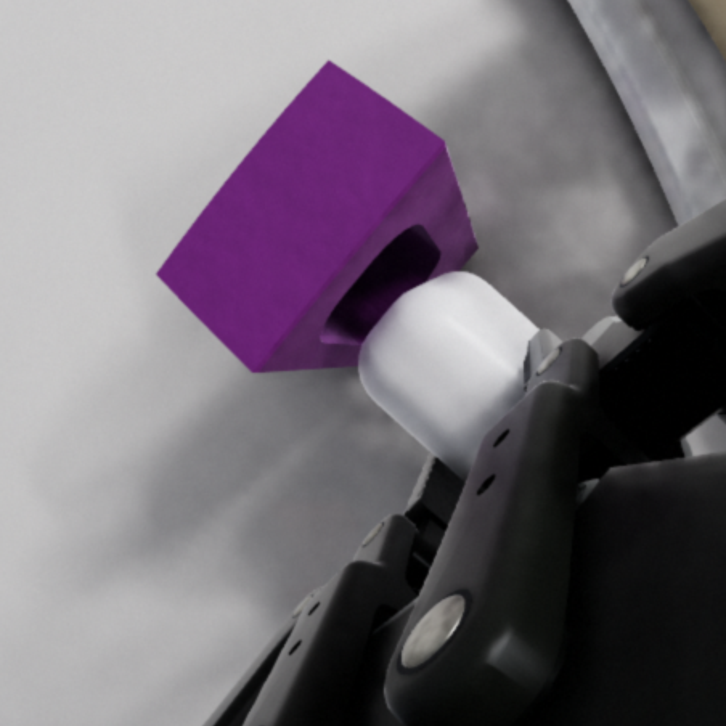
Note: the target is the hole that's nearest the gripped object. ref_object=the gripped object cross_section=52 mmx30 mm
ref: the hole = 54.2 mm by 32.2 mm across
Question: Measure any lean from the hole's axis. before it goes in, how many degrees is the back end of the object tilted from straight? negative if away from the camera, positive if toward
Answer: -5°

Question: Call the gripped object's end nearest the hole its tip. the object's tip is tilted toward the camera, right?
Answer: yes
